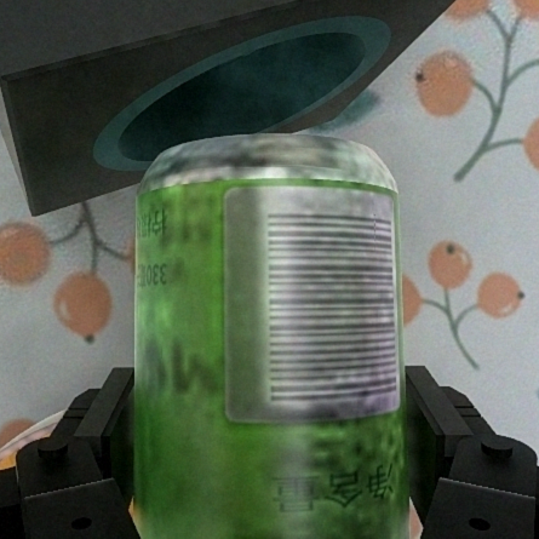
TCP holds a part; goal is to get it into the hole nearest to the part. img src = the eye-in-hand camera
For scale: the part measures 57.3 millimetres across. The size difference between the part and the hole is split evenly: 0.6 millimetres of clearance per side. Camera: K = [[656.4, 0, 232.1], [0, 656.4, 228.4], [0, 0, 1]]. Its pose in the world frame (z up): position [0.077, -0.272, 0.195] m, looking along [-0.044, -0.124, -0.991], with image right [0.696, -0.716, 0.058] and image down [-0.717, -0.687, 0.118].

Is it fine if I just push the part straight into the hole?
No. Tilt the part's rear end 21 deg to the right, pivoting on its leading end. Move the part 3 mm toward the viewer. Then push it straight in.

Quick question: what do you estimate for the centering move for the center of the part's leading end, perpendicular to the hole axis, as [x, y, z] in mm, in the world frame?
[0.1, 0.6, 2.4]

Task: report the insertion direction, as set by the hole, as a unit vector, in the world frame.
[0.40, 0.88, -0.24]
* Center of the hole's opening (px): [243, 104]
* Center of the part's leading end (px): [265, 160]
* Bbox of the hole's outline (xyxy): [117, 32, 366, 161]
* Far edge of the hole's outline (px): [254, 133]
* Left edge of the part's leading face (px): [156, 164]
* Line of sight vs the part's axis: 78 deg
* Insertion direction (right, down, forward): [-0.37, -0.92, 0.12]
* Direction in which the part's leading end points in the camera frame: [-0.01, -0.99, 0.11]
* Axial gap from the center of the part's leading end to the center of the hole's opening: 13 mm
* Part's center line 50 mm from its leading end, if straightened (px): [353, 371]
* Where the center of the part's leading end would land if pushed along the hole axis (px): [243, 108]
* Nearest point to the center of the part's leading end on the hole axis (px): [265, 157]
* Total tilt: 21 deg
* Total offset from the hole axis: 3 mm
